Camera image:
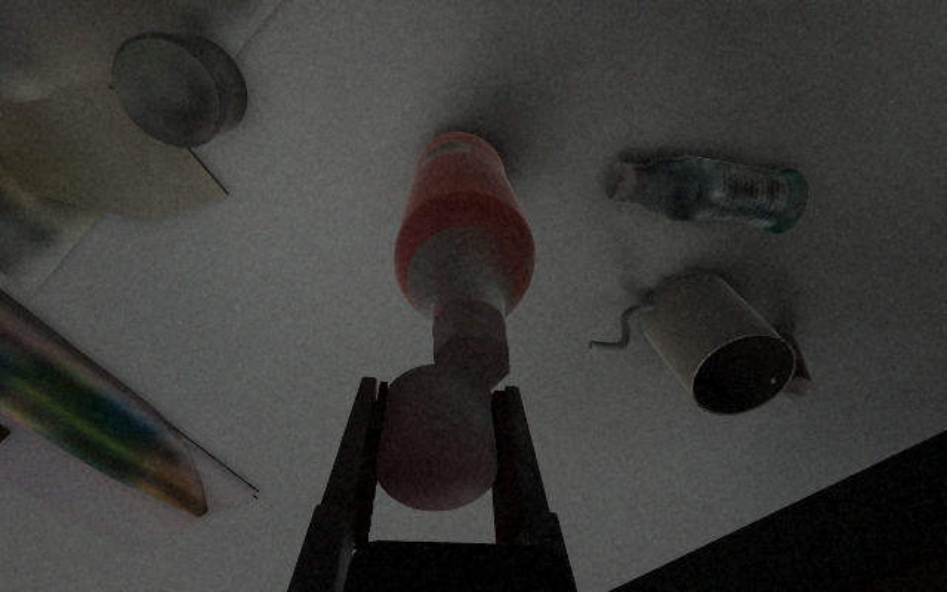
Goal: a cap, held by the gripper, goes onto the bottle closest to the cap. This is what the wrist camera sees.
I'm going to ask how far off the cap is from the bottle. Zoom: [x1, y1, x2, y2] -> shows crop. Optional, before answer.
[350, 300, 600, 550]
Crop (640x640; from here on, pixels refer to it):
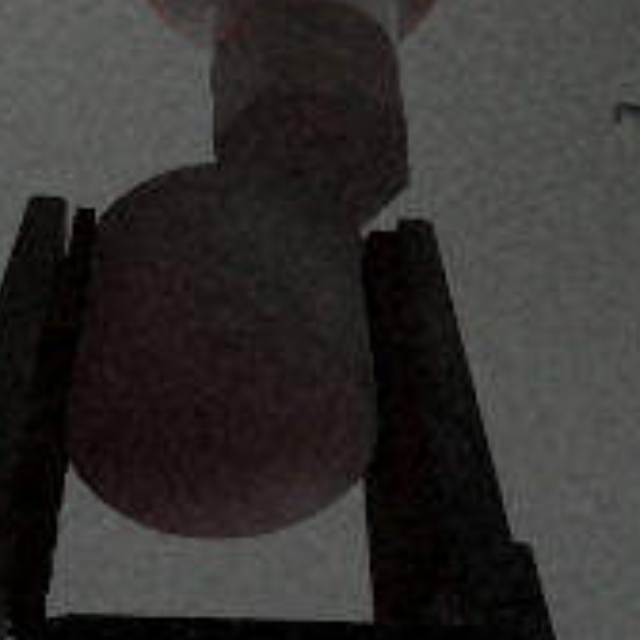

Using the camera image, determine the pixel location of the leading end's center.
(226, 276)

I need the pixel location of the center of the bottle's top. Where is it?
(312, 161)

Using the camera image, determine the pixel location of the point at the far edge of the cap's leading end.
(232, 378)

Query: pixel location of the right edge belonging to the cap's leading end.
(369, 271)

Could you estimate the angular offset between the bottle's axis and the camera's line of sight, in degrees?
38°

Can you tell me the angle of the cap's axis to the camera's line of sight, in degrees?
43°

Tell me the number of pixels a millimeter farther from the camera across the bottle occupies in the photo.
6.7

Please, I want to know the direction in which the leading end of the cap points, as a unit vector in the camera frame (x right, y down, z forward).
[-0.05, -0.48, 0.87]

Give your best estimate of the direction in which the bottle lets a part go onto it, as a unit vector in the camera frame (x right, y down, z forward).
[-0.05, -0.49, 0.87]

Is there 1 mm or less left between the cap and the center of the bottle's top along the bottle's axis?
no

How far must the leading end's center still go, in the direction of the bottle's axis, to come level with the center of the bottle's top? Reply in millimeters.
13.7 mm

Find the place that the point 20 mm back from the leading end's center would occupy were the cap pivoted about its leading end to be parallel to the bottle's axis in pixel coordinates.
(223, 423)

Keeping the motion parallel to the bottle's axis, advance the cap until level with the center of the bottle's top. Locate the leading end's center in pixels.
(227, 196)

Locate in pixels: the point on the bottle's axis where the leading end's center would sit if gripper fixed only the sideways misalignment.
(319, 239)

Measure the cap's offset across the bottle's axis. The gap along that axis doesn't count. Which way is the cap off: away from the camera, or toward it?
away

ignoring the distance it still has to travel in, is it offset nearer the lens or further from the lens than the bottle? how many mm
further from the lens, 4.8 mm
